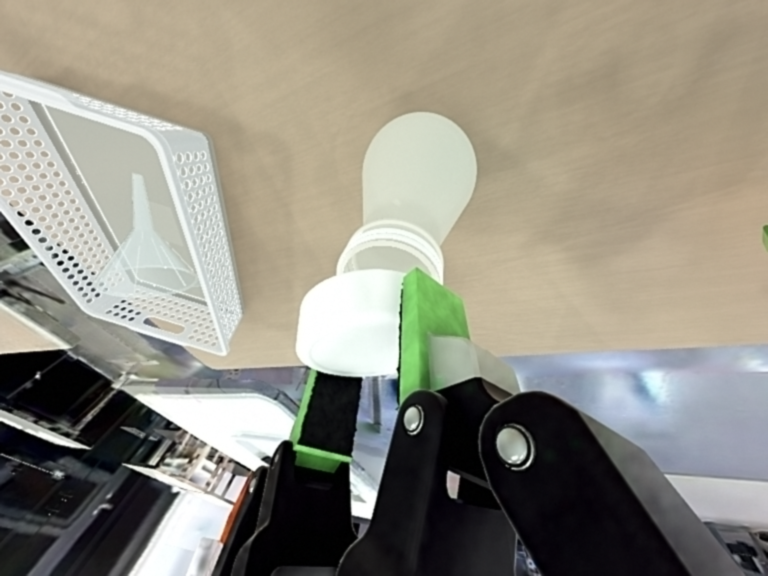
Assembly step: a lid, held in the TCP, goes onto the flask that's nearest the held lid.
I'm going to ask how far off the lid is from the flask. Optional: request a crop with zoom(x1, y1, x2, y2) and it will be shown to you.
zoom(290, 180, 520, 410)
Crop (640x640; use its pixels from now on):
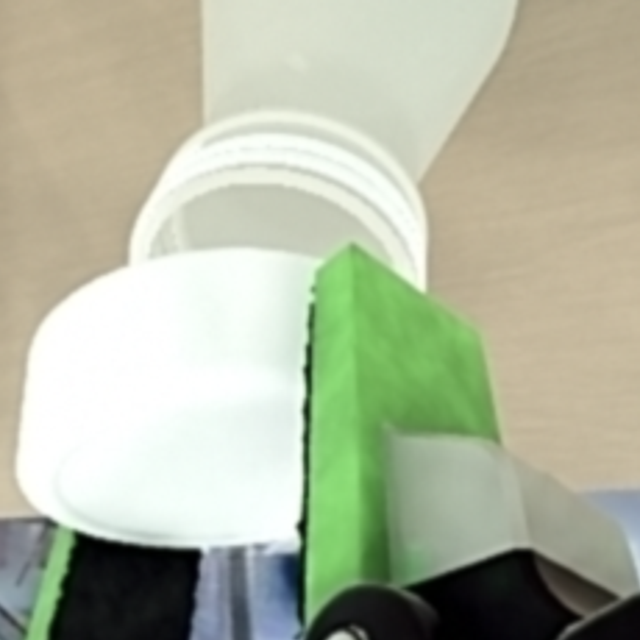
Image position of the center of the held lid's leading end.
(223, 364)
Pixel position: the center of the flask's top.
(268, 295)
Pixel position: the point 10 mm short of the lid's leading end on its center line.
(227, 426)
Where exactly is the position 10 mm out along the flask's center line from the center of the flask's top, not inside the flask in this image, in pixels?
(256, 337)
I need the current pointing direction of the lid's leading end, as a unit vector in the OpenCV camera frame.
[-0.09, -0.80, 0.59]
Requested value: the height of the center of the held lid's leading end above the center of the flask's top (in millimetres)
13.4
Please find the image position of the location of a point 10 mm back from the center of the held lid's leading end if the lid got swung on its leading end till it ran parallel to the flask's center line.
(206, 415)
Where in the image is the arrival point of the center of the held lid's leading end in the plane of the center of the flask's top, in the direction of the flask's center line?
(242, 307)
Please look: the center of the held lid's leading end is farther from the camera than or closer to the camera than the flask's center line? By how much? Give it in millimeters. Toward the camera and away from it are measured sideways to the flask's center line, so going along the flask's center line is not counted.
4.0 mm farther
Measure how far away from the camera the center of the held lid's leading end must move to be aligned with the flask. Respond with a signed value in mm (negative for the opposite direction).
-4.0
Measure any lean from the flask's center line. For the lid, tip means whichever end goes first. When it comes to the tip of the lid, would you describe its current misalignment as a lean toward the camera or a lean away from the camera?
Toward
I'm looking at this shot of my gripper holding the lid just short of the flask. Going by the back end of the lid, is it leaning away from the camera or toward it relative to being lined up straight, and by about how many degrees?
Away from the camera, 10.4°
